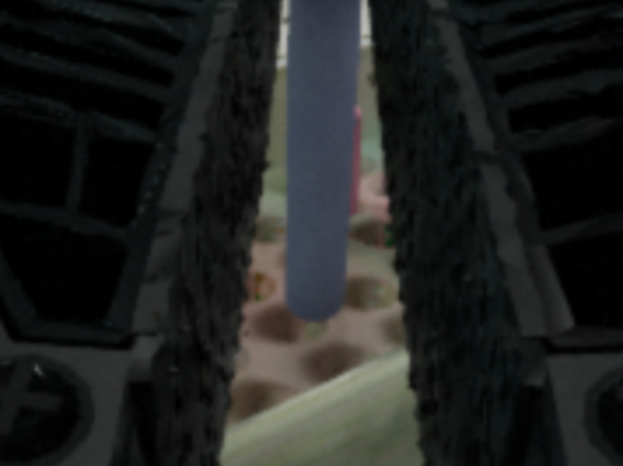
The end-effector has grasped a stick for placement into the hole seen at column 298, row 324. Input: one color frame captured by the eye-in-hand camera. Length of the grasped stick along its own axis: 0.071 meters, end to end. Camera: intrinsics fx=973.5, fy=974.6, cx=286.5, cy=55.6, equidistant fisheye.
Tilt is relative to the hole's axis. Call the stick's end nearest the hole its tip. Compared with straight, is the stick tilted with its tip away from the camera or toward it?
It's tilted with its tip away from the camera.

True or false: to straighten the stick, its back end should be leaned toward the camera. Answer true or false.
false

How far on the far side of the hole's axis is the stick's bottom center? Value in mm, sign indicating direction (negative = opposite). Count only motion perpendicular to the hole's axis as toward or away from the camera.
3.8

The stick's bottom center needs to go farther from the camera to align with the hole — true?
No

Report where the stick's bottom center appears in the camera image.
[314, 298]

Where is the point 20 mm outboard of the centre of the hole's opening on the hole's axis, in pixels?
[300, 200]

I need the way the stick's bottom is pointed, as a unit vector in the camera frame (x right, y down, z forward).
[0.00, 0.78, 0.62]

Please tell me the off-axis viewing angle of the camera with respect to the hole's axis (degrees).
55.4°

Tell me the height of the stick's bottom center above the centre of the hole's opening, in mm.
2.2 mm

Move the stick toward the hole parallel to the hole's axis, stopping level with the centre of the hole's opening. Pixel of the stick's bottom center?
[314, 310]
